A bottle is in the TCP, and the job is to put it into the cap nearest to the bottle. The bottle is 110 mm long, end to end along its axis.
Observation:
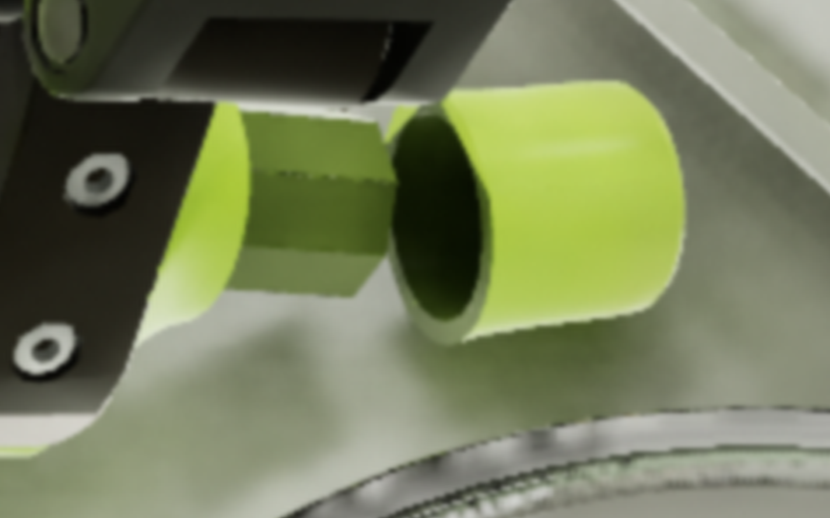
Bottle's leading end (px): (347, 204)
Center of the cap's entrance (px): (435, 216)
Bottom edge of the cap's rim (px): (446, 322)
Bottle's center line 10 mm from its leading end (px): (234, 195)
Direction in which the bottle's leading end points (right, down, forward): [0.86, 0.06, 0.51]
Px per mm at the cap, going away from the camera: 5.6
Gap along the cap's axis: 4 mm
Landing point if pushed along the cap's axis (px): (398, 199)
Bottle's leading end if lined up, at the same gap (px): (384, 221)

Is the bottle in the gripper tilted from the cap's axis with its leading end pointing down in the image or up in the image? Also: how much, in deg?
Down, 9°

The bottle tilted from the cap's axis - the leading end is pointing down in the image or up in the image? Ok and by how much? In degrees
Down, 9°

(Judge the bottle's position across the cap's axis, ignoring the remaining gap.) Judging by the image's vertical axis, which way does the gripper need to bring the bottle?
Down

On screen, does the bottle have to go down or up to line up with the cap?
Down

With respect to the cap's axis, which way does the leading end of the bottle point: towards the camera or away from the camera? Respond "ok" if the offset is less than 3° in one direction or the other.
Away

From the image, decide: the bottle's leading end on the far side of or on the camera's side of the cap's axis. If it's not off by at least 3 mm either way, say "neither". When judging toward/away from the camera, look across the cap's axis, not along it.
Far side

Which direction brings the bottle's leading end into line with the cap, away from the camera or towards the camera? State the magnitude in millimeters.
Towards, 6 mm
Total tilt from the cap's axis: 11°
